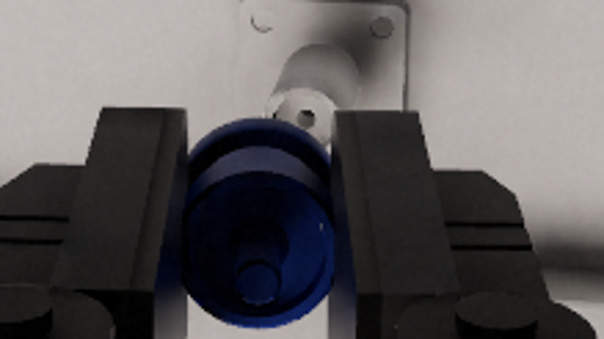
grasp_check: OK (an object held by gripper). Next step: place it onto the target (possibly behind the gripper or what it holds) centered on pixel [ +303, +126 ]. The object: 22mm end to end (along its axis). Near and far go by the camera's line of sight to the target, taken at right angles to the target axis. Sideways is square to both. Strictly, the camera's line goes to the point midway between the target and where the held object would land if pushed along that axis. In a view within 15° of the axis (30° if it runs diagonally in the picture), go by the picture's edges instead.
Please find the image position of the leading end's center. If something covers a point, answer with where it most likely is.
[259, 196]

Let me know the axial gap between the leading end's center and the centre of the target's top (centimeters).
2.53

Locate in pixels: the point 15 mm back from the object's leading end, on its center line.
[258, 254]

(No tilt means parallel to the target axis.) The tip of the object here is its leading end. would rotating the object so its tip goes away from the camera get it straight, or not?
no

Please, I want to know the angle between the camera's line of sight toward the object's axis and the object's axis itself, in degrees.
17.5

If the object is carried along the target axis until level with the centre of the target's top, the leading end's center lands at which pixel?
[296, 106]

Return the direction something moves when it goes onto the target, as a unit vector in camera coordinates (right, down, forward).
[0.12, -0.31, 0.94]

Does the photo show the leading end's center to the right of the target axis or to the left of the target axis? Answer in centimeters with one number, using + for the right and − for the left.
-0.13

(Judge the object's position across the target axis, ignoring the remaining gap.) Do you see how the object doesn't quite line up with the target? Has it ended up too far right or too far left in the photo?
It's ended up too far left.

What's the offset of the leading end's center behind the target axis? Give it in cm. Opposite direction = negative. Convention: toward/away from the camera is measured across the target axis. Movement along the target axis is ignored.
-0.16

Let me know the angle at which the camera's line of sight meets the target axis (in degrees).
19.5

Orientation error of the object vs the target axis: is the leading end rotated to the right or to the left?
Left

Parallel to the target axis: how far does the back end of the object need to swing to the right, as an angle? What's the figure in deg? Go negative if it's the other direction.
-6.5

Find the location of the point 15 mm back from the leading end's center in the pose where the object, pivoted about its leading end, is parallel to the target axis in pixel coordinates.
[231, 262]
